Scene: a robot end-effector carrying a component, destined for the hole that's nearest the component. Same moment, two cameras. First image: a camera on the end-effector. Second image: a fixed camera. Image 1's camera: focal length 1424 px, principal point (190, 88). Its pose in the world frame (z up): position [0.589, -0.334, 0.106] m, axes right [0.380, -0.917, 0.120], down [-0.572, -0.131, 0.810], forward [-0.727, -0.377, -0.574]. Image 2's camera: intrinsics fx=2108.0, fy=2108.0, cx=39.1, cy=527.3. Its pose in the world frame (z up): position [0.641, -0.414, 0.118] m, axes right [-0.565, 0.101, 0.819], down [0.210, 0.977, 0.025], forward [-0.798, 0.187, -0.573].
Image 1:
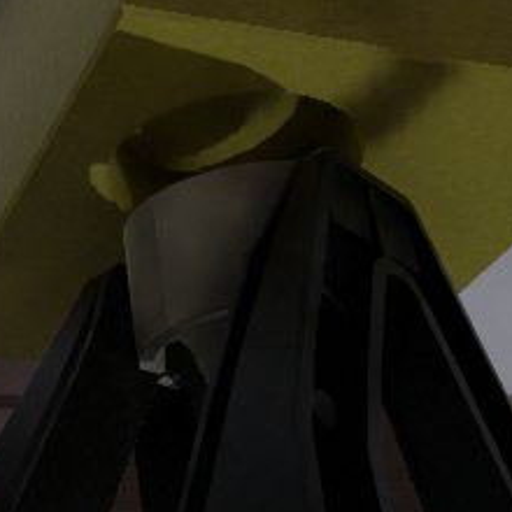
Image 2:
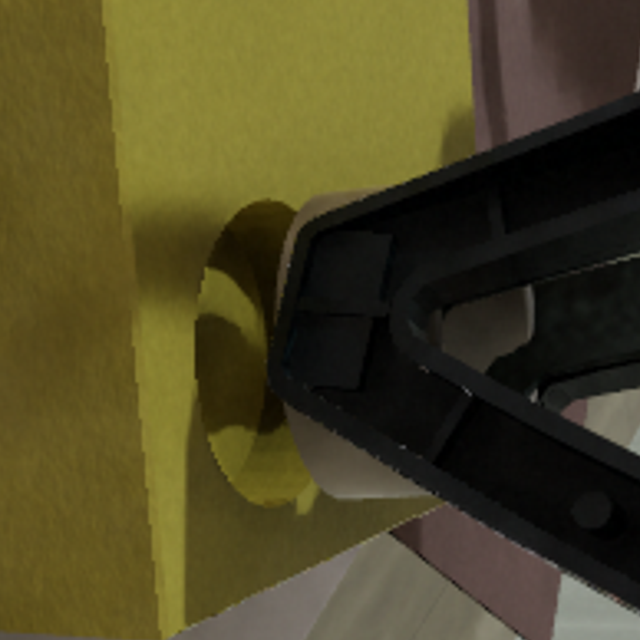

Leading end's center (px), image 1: (253, 220)
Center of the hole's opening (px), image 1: (235, 167)
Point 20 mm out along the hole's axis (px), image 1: (265, 349)
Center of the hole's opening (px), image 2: (273, 353)
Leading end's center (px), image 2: (337, 346)
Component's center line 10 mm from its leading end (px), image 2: (452, 337)
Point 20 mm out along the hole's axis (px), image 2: (493, 348)
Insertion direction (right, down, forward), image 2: [-0.82, -0.03, 0.57]
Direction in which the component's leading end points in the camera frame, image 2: [-0.86, 0.03, 0.51]
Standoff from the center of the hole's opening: 0.007 m
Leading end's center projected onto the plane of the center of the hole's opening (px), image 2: (268, 348)
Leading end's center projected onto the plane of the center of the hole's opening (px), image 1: (244, 163)
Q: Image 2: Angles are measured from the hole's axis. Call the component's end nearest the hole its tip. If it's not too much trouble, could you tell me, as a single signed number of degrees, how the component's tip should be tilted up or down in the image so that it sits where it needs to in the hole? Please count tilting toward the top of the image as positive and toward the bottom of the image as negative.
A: +3°
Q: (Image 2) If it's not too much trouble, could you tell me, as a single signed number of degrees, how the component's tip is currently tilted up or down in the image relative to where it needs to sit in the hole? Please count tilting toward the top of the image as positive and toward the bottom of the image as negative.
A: -3°
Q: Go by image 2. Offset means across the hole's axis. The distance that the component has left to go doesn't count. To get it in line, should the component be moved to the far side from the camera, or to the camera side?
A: To the far side from the camera, 1 mm.
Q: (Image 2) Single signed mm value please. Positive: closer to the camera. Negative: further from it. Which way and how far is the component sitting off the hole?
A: 1
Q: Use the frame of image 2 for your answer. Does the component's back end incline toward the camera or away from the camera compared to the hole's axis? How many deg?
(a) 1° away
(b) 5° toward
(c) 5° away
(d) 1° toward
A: c
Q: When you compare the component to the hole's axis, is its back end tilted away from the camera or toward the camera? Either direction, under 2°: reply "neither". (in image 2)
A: Away
